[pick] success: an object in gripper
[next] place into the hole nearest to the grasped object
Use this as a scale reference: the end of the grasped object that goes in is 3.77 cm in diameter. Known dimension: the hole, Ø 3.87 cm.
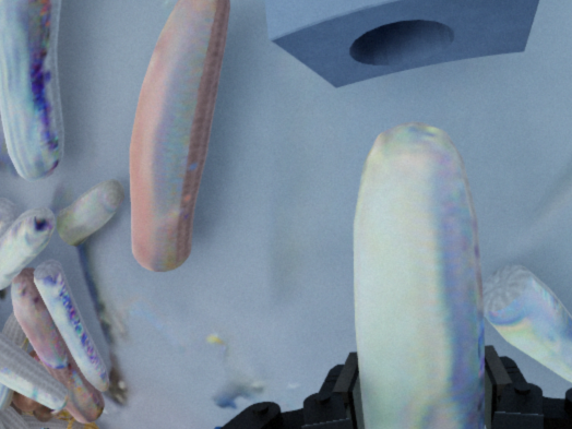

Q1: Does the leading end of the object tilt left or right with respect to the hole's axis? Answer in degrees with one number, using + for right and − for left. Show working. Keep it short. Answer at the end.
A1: Leading end at (412, 126)
50 mm back along its center line: (418, 265)
If it were straight, that would be at (436, 262)
The difference has a component of 17.5 px left
At about 2.83 px/mm, that's 17.5 / 2.83 = 6.2 mm
Its back end leans asin(6.2 / 50) = 7° that way, so its leading end points right
Final answer: 7

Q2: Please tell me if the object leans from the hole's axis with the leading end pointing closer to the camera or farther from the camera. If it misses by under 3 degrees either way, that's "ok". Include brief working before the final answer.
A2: If it were straight, the object would be seen about 77° from end-on
It's seen about 71° from end-on
Its back end leans 77 - 71 = 6° closer to the camera, so its leading end points farther from the camera
Final answer: Farther

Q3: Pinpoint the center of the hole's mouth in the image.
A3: (402, 44)

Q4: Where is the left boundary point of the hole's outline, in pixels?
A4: (350, 55)

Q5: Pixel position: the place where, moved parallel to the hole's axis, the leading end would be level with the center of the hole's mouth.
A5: (396, 45)

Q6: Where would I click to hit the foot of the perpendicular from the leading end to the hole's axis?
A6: (417, 126)

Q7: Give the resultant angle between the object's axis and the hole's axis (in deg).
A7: 9 degrees
